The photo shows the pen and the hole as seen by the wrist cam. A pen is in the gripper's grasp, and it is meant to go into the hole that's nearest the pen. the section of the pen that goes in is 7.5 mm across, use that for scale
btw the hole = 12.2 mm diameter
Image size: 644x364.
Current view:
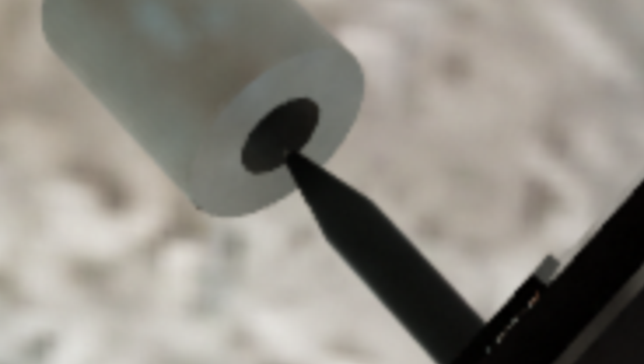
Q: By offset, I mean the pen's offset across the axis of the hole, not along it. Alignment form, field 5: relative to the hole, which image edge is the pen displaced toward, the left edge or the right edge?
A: Left edge
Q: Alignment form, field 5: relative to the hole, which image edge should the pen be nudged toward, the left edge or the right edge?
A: Right edge
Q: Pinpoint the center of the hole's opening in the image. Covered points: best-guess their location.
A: [281, 136]
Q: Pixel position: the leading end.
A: [284, 149]
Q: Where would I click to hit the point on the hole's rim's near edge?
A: [262, 117]
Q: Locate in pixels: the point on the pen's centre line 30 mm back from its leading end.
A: [433, 312]
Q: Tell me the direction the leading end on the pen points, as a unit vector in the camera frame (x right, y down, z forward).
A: [-0.64, -0.66, 0.39]
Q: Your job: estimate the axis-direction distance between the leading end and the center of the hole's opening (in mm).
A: 2.4 mm
